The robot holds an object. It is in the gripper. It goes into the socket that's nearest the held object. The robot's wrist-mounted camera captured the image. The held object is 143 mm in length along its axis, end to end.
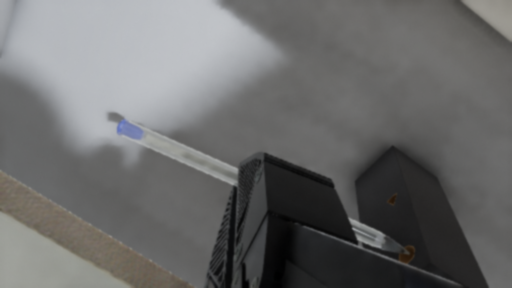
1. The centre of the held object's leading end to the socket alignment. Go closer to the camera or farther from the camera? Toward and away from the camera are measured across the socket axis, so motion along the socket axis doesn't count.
Farther
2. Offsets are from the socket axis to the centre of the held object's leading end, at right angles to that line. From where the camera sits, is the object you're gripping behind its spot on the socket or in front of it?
In front
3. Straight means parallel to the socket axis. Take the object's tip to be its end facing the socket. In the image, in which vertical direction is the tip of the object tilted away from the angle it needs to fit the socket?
Up
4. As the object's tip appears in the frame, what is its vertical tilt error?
Tip tilted up
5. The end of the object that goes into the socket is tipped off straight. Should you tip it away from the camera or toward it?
away
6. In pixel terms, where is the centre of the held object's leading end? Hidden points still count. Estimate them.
[409, 253]
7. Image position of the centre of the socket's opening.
[406, 254]
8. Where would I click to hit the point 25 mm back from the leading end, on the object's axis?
[359, 231]
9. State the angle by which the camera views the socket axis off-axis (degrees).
55
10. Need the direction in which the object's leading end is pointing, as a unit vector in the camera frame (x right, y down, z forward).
[0.91, 0.41, 0.03]
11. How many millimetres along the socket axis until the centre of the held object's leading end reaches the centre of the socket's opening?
2.2 mm
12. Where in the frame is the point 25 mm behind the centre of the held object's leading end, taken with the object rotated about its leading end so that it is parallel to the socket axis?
[366, 224]
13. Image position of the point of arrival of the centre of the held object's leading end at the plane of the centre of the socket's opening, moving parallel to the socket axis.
[412, 255]
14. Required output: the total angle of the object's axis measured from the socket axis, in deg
12
